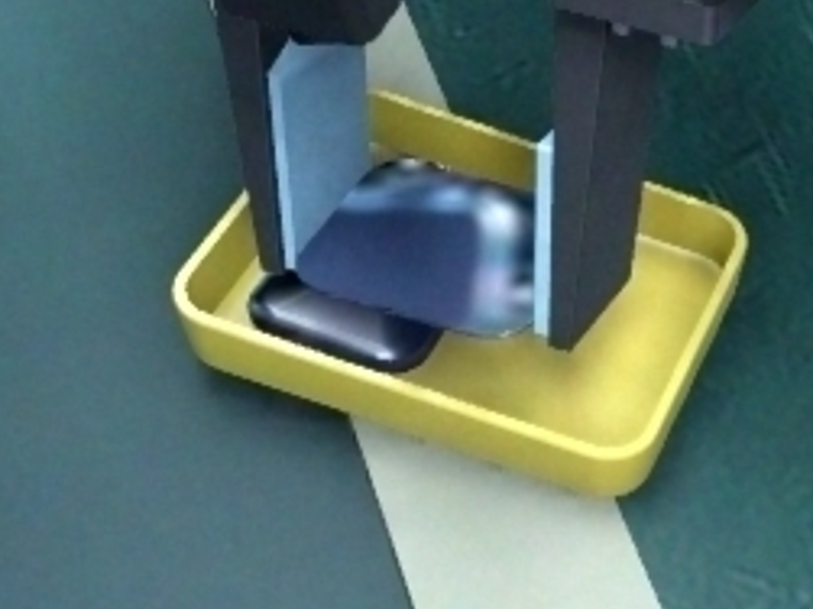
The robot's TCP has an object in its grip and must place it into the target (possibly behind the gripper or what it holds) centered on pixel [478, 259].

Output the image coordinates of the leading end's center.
(448, 251)
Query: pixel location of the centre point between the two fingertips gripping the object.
(451, 269)
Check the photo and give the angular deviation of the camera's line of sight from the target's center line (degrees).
42°
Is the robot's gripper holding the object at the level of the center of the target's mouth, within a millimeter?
no
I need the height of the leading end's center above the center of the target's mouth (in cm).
1.1 cm
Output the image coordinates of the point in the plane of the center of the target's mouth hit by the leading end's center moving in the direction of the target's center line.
(450, 288)
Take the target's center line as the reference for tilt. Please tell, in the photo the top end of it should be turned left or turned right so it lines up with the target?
right
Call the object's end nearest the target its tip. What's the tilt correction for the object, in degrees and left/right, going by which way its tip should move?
7° left
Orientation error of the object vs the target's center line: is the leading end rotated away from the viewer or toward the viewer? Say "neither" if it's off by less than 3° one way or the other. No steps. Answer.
toward
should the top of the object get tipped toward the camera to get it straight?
yes
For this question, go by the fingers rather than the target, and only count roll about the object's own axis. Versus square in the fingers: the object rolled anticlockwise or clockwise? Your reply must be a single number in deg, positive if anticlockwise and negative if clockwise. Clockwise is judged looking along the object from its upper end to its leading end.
-2
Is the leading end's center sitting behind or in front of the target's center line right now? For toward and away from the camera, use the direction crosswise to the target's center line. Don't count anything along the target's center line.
in front
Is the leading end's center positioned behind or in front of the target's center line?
in front
